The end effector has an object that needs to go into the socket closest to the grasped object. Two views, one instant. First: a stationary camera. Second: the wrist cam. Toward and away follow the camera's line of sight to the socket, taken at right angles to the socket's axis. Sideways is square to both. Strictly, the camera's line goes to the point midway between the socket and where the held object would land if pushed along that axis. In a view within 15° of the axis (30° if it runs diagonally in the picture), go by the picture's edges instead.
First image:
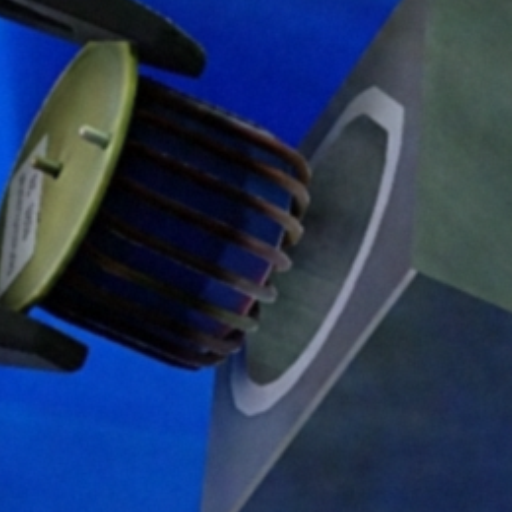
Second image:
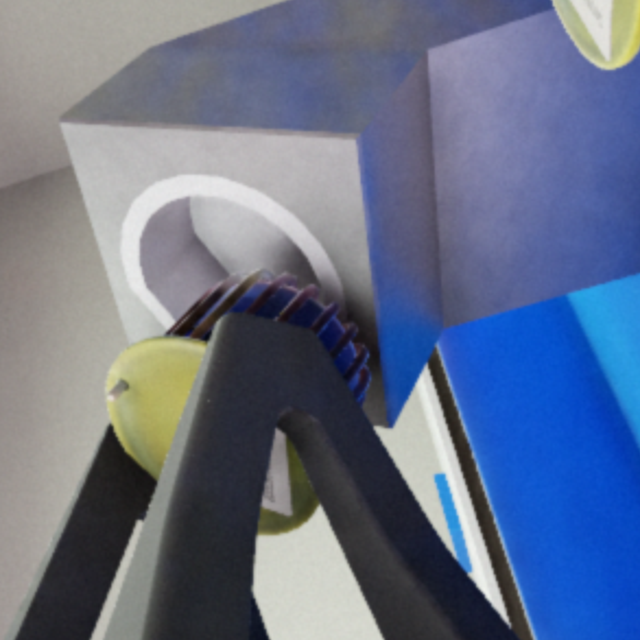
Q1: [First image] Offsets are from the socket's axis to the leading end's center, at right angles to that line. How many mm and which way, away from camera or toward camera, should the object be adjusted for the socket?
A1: 13 mm toward the camera.

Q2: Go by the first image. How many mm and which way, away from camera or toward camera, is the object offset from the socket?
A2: 13 mm away from the camera.

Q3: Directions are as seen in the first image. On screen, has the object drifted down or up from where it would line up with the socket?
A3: Down

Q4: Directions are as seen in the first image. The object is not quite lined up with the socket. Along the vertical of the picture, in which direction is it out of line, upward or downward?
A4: Downward

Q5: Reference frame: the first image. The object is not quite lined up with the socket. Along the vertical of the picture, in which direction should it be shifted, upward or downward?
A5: Upward

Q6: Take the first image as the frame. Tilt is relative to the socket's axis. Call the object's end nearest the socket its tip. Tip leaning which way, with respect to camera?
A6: Away from the camera.

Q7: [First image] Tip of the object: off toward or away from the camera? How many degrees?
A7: Away, 3.4°

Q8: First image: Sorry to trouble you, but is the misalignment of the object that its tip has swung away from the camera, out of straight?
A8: Yes
